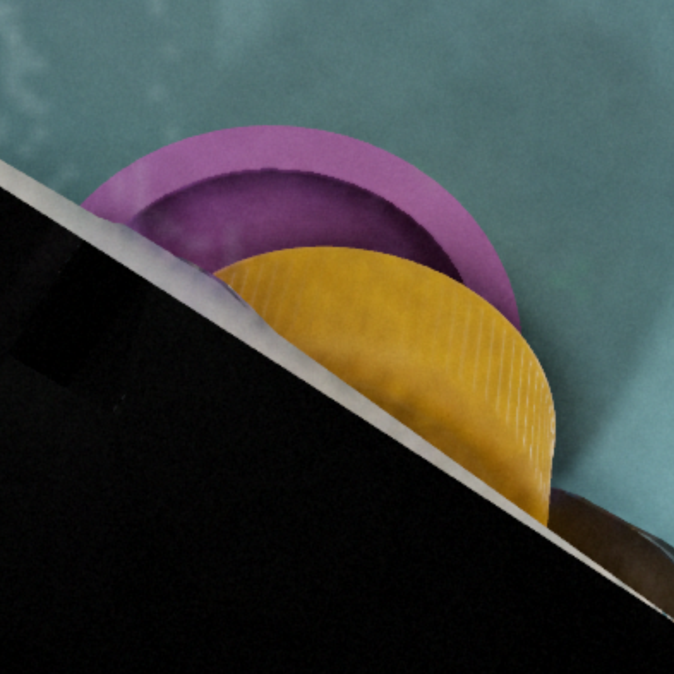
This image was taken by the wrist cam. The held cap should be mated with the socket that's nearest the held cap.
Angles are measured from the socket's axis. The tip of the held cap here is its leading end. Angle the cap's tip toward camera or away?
away
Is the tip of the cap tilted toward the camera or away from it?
toward
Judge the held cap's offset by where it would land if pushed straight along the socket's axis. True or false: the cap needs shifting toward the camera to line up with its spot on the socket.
True
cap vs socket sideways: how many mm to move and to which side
5.1 mm, left
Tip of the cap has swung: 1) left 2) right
2
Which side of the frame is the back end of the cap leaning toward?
Left
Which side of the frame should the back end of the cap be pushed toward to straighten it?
Right
